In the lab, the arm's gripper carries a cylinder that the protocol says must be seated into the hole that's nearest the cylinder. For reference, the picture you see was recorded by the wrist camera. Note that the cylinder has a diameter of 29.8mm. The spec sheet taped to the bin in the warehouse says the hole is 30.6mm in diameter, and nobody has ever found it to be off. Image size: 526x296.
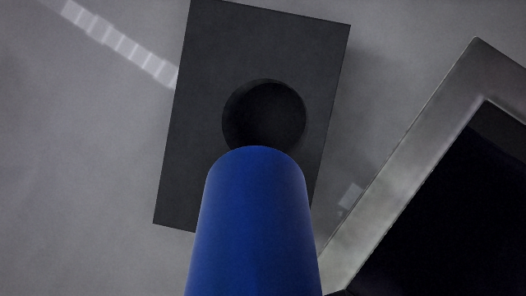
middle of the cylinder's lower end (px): (255, 188)
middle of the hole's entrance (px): (264, 123)
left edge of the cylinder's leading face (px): (205, 189)
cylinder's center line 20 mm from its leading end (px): (254, 234)
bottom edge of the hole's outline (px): (264, 166)
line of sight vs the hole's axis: 5 degrees
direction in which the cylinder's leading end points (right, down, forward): [0.00, -0.50, 0.86]
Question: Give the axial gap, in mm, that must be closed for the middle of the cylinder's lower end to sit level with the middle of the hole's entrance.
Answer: Unclear from nearly end-on: probably 19 to 34 mm. A side view would help.
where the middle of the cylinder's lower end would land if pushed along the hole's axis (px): (261, 174)
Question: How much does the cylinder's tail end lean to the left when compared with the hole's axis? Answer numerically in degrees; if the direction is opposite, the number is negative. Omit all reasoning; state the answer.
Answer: -4
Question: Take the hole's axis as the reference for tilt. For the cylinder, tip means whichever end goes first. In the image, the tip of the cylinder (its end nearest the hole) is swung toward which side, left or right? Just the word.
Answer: left
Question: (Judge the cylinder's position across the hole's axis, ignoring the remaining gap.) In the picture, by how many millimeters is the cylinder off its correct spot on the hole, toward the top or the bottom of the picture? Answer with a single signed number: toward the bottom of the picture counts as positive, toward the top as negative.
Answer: +17.9 mm
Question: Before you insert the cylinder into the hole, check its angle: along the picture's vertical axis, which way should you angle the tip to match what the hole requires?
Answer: Down
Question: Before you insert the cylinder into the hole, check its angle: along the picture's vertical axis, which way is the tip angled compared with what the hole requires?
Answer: Up
